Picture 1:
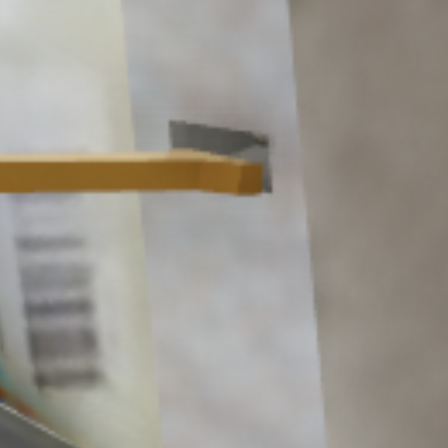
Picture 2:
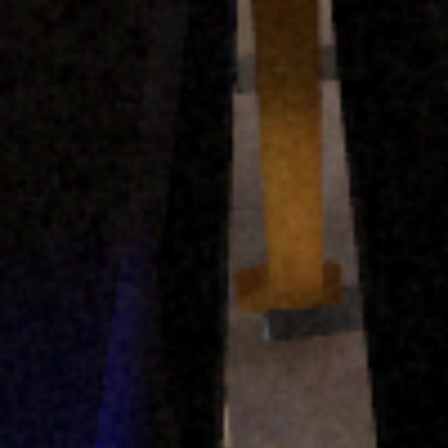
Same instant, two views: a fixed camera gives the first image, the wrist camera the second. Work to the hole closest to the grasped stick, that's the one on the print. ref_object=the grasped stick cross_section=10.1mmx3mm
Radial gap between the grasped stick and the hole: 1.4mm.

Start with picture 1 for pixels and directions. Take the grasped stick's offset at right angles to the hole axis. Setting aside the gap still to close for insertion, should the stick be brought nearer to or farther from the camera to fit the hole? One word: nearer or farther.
farther
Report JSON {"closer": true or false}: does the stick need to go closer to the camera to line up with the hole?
{"closer": false}
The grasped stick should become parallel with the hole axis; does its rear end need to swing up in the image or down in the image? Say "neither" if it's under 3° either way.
Down
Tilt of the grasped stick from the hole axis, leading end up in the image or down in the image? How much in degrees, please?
15° down
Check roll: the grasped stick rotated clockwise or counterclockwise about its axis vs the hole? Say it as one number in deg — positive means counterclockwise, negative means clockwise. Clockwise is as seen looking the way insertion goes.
-1
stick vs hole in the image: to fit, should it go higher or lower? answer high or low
high
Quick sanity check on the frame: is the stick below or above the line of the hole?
Below
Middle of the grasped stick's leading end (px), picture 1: [226, 172]
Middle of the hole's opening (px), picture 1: [220, 156]
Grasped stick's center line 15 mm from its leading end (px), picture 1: [113, 173]
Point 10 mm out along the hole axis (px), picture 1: [150, 183]
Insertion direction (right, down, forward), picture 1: [0.71, -0.25, 0.65]
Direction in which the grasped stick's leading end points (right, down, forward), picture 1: [0.76, 0.00, 0.65]
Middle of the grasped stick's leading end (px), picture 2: [290, 295]
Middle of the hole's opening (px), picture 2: [331, 311]
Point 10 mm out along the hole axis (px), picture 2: [320, 249]
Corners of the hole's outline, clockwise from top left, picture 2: [260, 298], [395, 279], [404, 323], [265, 343]
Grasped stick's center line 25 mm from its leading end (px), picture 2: [284, 181]
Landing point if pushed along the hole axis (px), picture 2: [294, 314]
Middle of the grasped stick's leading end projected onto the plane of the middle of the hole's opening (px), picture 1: [247, 163]
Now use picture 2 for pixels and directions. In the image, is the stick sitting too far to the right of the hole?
No
